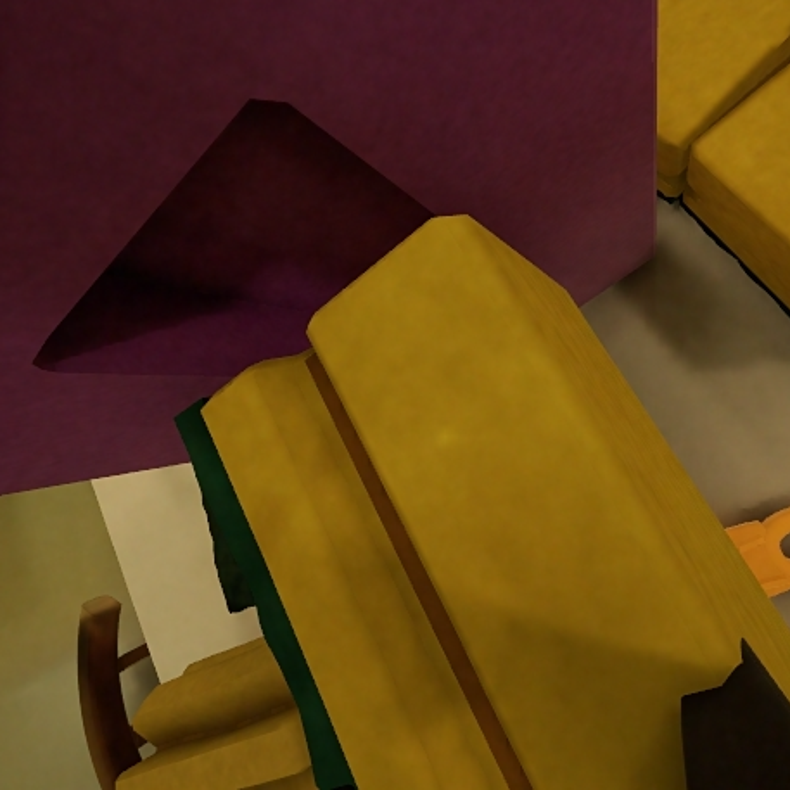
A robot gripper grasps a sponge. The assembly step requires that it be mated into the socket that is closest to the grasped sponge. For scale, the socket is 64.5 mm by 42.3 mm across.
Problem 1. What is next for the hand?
Swing the sponge's back end 4.8° closer to the camera, pivoting on its leading end. Move the sponge 9.7 mm left and 3.5 mm closer to the camera. Then guide it straight in.
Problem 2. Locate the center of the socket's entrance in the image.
(340, 305)
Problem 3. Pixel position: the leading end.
(422, 330)
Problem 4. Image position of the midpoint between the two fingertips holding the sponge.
(577, 707)
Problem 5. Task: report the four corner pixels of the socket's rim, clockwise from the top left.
(259, 81), (507, 270), (366, 378), (18, 373)
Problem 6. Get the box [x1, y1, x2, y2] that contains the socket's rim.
[18, 81, 507, 378]
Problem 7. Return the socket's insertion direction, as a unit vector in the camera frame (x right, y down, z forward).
[-0.48, -0.82, 0.30]
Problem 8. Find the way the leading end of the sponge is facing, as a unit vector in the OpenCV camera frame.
[-0.48, -0.85, 0.22]
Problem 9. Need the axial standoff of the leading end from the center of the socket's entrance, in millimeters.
9.1
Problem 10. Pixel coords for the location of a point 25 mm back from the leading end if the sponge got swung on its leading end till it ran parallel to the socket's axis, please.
(502, 469)
